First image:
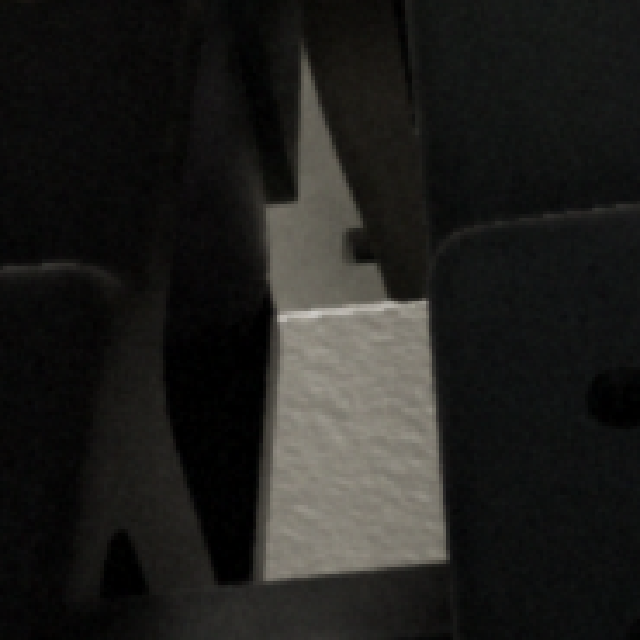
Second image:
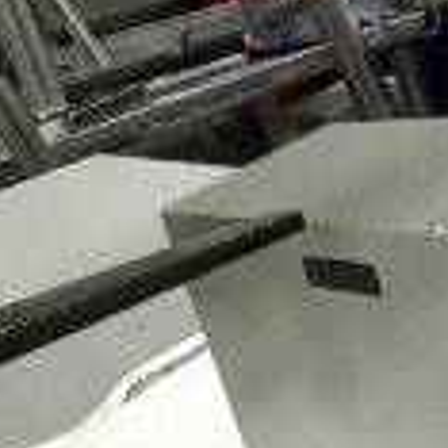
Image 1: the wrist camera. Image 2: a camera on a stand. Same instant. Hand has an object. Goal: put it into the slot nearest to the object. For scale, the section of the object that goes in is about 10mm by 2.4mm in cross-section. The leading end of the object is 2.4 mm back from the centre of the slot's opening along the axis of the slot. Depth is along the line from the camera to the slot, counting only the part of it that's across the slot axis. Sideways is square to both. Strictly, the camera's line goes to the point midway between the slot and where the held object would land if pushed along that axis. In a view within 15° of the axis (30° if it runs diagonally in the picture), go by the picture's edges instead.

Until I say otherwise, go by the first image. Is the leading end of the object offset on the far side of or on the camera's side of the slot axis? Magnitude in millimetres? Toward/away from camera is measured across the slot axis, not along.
8 mm to the camera's side
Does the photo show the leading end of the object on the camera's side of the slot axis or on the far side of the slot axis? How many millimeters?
8 mm to the camera's side
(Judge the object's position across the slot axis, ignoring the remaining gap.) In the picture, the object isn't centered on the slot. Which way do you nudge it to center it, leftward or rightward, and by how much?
Leftward, 1 mm
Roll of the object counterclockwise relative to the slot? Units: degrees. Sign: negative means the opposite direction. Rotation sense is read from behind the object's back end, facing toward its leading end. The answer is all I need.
+7
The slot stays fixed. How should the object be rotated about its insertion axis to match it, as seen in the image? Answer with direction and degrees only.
clockwise 7 degrees
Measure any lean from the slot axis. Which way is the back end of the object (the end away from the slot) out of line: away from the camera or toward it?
Toward it
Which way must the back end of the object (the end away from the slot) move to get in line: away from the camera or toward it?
Away from the camera
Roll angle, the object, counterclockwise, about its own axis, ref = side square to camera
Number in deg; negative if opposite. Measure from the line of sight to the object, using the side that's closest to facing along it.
-2
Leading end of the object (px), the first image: (440, 291)
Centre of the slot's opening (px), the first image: (415, 240)
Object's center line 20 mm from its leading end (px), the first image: (404, 129)
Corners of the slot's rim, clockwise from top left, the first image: (343, 230), (486, 213), (488, 250), (342, 266)
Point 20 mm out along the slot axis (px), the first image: (376, 53)
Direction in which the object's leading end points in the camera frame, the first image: [0.12, 0.72, 0.69]
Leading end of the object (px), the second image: (290, 218)
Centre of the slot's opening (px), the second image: (340, 275)
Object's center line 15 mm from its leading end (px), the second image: (165, 267)
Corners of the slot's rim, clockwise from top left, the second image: (299, 255), (373, 263), (383, 297), (309, 286)
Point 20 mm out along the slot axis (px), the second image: (190, 386)
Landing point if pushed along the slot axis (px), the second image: (305, 208)
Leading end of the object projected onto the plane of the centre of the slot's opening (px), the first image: (444, 312)
